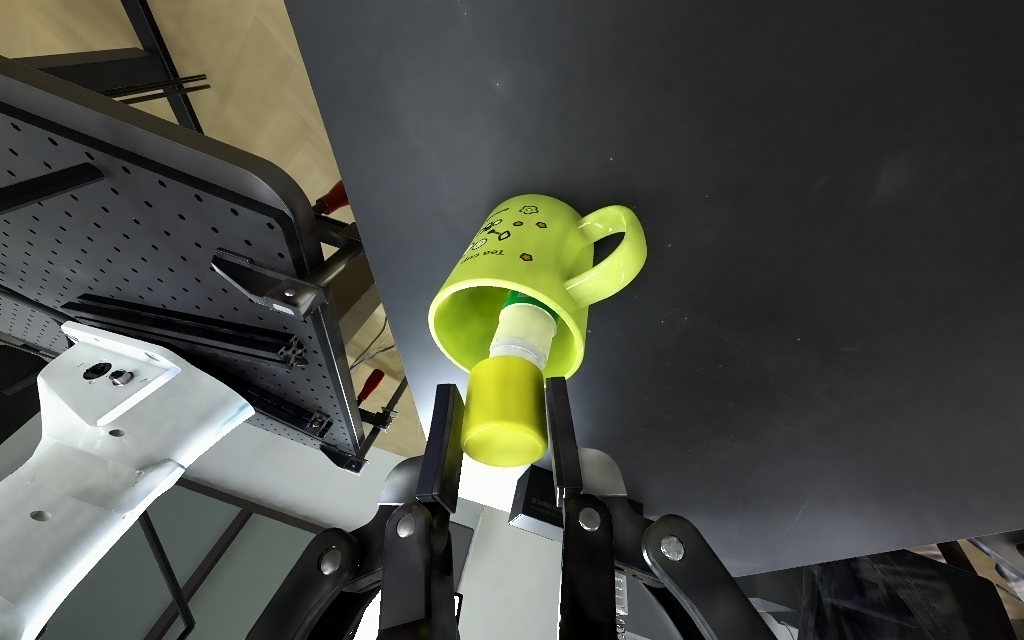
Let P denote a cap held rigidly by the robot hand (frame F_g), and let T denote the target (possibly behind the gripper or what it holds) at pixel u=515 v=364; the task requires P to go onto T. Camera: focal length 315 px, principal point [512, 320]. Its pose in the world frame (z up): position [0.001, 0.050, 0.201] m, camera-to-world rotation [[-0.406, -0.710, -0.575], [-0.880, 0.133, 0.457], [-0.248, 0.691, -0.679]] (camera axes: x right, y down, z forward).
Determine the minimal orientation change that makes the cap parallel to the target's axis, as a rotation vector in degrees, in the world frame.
[-15, 2, 0]

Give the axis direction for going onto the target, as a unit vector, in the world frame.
[0.00, 0.00, -1.00]

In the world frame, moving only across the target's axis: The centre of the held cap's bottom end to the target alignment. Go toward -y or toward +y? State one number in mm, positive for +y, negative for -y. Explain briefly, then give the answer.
Move to the right ≈ 1.7 mm, along [-0.57, -0.82, 0.00]
Move away from the viewer ≈ 4.7 mm, along [-0.82, 0.57, 0.00]
y: 1.7 × -0.82 + 4.7 × 0.57 = 1.3 mm
Final answer: 1.3

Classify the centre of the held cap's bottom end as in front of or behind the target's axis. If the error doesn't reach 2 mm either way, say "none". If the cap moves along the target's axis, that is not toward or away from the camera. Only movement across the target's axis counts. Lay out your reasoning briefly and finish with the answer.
Leading end at [506, 380], target at [515, 364]
Gap along the axis ≈ 12.2 mm
Pushed straight on, it lands at [513, 357]
Its miss has a component of 6.3 px toward the viewer
Scale that way ≈ 1.33 px/mm
Offset = 6.3 / 1.33 = 4.7 mm
Final answer: In front

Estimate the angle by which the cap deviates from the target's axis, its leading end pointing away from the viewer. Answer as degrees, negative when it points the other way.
7

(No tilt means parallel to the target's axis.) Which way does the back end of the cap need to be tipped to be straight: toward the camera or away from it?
The back end needs to be tipped away from the camera.

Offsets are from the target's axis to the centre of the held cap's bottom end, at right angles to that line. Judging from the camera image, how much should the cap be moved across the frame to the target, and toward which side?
1.7 mm toward the right

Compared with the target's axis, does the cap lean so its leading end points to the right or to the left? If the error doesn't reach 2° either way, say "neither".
Left

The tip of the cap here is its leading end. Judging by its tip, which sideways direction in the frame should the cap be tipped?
Right

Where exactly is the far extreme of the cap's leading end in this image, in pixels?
[500, 401]

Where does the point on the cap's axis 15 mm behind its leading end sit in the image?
[505, 412]

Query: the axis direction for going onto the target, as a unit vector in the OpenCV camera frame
[0.25, -0.69, 0.68]

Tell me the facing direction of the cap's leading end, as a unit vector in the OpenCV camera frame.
[0.01, -0.65, 0.76]

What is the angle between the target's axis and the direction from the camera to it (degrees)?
55

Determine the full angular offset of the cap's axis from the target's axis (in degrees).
15
